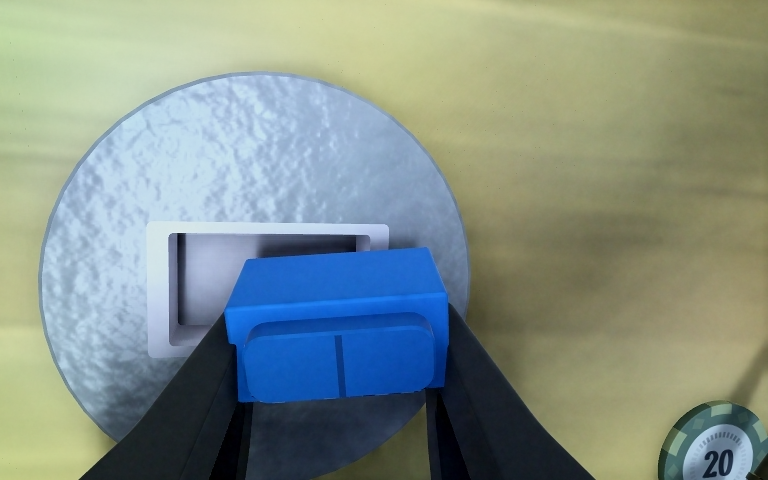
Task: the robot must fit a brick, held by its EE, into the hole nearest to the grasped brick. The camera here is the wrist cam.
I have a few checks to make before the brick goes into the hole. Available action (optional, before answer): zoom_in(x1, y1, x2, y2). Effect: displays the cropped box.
zoom_in(120, 10, 590, 480)
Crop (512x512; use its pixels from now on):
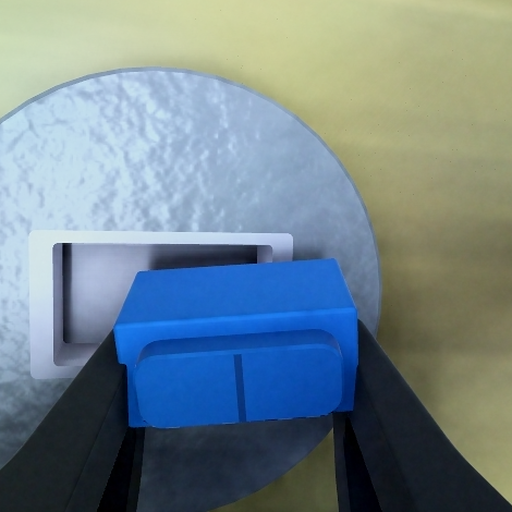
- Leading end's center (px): (240, 309)
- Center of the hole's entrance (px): (166, 304)
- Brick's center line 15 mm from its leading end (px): (240, 354)
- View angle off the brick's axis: 24°
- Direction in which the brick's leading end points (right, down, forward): [-0.07, -0.33, 0.94]

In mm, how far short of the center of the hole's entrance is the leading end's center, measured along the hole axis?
Hard to tell from nearly end-on: probably 4 to 16 mm. A side view would settle it.
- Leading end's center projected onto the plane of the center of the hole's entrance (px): (231, 297)

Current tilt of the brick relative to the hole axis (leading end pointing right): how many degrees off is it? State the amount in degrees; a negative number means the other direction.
9

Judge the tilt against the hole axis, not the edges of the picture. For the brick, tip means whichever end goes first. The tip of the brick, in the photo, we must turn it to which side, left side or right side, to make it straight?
left

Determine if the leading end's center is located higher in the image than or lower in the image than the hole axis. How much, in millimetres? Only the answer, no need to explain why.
1 mm higher

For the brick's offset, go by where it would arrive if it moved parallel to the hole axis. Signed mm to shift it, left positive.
11 mm

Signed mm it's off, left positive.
-11 mm

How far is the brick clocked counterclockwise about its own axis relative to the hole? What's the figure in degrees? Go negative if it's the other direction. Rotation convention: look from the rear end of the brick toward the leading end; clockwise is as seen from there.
7

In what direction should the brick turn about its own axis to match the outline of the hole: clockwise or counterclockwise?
Clockwise

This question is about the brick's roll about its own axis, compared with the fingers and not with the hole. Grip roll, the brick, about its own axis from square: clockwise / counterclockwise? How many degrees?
5° counterclockwise

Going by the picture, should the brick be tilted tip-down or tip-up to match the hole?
tip-down

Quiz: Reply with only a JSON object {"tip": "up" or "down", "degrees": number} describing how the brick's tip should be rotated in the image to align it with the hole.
{"tip": "down", "degrees": 12}
